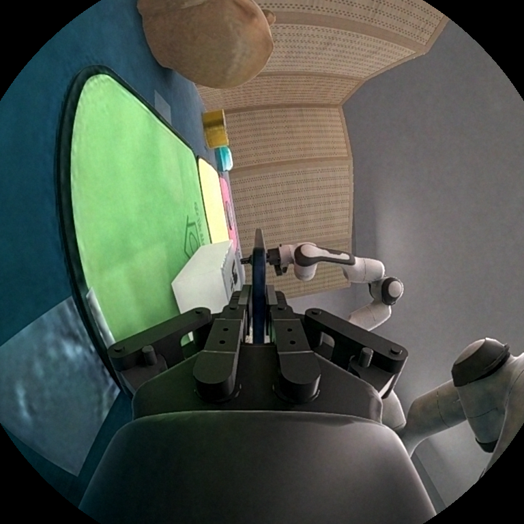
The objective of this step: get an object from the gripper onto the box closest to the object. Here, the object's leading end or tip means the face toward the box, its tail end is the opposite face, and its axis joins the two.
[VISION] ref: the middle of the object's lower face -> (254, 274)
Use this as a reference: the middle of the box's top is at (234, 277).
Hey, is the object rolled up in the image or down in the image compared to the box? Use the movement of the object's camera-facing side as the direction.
Up

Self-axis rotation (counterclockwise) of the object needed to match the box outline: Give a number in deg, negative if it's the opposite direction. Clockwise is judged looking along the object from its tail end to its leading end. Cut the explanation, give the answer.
2

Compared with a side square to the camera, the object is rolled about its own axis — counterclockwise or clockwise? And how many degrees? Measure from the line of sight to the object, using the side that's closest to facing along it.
18° counterclockwise
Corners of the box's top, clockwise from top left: (232, 238), (240, 283), (237, 336), (221, 267)
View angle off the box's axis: 83°
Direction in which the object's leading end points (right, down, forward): [-1.00, -0.01, -0.02]
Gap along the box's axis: 22.5 mm
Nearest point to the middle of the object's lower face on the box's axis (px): (254, 274)
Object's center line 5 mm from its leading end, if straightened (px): (259, 273)
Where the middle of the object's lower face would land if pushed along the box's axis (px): (233, 277)
